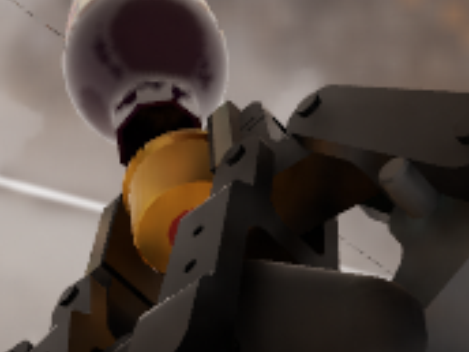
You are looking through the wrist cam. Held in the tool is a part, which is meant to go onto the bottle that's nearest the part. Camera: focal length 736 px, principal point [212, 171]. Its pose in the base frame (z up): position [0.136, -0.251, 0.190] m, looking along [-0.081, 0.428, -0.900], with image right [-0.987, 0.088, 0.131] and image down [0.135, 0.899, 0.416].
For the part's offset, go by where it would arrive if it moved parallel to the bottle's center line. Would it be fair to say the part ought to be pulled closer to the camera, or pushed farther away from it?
pulled
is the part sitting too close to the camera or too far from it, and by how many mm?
too far from the camera, 3 mm
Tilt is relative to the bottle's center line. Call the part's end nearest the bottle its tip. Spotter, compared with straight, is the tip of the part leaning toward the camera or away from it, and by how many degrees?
Toward the camera, 7°
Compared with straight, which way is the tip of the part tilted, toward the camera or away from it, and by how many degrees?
Toward the camera, 7°
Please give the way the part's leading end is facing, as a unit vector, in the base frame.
[0.01, -0.13, -0.99]
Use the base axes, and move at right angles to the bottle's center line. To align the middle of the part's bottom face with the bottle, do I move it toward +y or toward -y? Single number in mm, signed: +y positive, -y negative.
-2
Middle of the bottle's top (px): [160, 141]
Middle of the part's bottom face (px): [187, 186]
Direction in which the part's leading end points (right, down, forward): [-0.15, -0.52, 0.84]
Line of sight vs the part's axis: 34°
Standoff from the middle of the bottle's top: 26 mm
